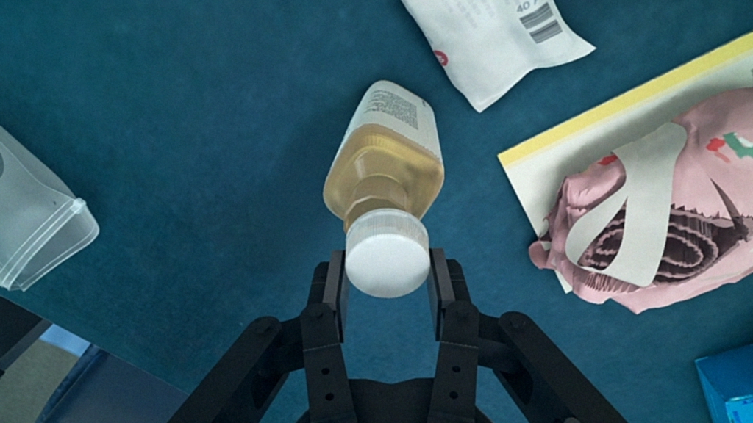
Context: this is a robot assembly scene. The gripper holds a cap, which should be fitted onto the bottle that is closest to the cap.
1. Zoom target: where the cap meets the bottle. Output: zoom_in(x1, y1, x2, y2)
zoom_in(320, 170, 470, 320)
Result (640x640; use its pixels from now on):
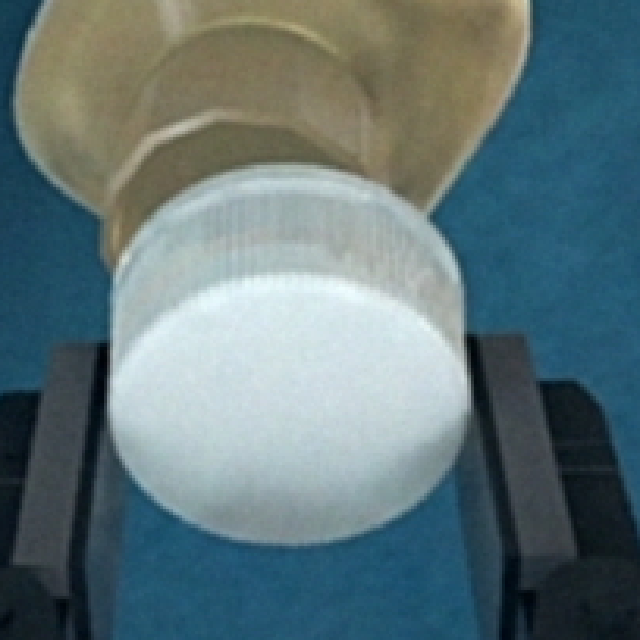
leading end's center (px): (286, 308)
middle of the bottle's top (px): (243, 238)
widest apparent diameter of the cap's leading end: 352 px
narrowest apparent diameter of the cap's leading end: 276 px
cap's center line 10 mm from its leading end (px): (287, 368)
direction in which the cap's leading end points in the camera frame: [0.01, -0.56, 0.83]
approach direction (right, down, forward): [0.07, -0.48, 0.88]
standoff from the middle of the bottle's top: 7.6 mm
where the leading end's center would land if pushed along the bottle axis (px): (289, 271)
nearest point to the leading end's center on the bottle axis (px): (238, 274)
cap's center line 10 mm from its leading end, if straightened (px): (281, 360)
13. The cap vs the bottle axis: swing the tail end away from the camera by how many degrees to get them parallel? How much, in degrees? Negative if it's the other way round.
-5
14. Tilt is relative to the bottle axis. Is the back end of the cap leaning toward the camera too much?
No
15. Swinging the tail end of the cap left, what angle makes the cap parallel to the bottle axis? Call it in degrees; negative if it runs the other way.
4
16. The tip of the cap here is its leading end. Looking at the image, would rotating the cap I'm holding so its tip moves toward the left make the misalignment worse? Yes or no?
Yes
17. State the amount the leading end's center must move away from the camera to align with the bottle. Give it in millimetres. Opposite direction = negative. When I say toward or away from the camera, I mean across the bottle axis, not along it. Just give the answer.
-3.7
